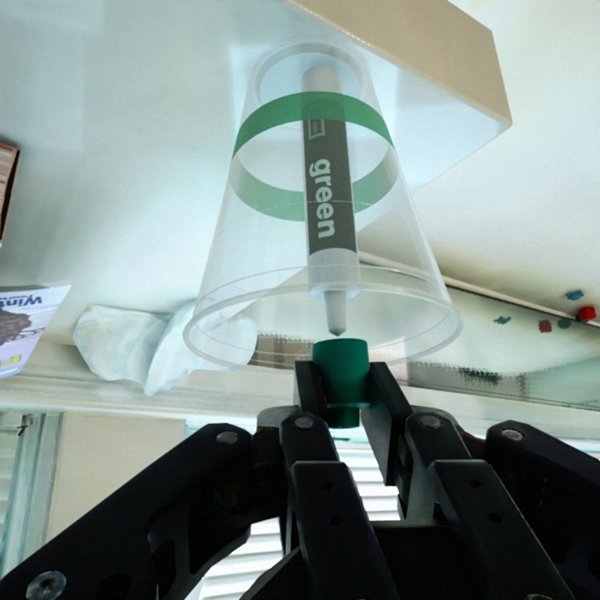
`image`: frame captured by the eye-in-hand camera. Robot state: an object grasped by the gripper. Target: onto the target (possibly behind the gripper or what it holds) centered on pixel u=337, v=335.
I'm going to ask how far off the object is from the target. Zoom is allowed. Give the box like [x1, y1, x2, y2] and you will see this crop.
[280, 310, 400, 430]
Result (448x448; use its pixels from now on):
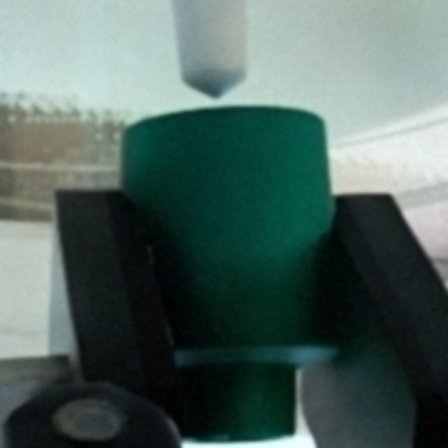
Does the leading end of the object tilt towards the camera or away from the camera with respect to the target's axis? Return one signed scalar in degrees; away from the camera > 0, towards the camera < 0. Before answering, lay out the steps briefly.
Leading end at (221, 124)
20 mm back along its center line: (230, 353)
If it were straight, that would be at (236, 351)
The difference has a component of 2.9 px away from the camera
At about 2.15 px/mm, that's 2.9 / 2.15 = 1.3 mm
Its tail end leans asin(1.3 / 20) = 4° that way, so its leading end points towards the camera
Answer: -4
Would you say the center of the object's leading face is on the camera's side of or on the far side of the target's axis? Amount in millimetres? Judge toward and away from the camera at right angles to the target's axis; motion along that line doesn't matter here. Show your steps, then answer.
Leading end at (221, 124), target at (215, 94)
Gap along the axis ≈ 2.3 mm
Pushed straight on, it lands at (219, 99)
Its miss has a component of 5.7 px away from the camera
Scale that way ≈ 3.46 px/mm
Offset = 5.7 / 3.46 = 1.6 mm
Answer: Far side, 1.6 mm
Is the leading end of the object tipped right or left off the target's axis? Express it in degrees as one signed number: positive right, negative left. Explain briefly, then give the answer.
Leading end at (221, 124)
20 mm back along its center line: (230, 353)
If it were straight, that would be at (236, 351)
The difference has a component of 6.2 px left
At about 11.83 px/mm, that's 6.2 / 11.83 = 0.5 mm
Its tail end leans asin(0.5 / 20) = 1° that way, so its leading end points right
Answer: 1
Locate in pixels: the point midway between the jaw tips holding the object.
(215, 292)
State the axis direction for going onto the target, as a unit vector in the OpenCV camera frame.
[-0.03, -0.93, 0.37]
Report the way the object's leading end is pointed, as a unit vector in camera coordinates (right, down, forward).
[-0.01, -0.95, 0.31]
